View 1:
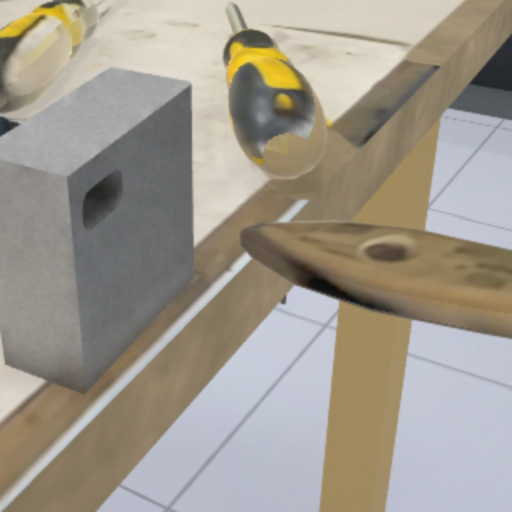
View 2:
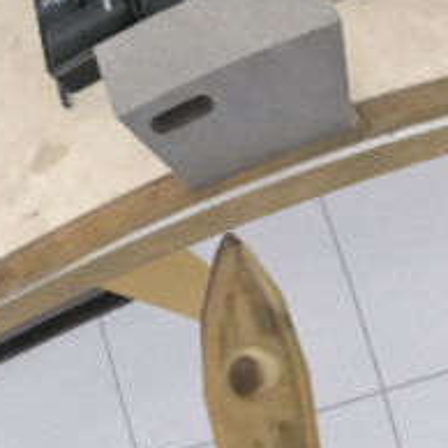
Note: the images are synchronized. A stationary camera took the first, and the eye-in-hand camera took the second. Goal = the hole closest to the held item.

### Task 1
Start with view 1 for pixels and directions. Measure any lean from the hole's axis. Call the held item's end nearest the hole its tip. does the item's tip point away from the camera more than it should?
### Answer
yes
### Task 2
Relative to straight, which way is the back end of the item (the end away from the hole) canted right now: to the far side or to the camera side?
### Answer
Camera side
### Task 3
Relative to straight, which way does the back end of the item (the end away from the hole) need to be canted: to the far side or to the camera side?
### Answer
Far side
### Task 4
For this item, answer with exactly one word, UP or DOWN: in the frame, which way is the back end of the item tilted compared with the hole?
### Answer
UP
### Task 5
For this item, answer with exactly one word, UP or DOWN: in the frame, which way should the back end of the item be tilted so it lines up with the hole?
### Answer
DOWN
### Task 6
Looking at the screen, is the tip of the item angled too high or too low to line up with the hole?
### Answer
Too low
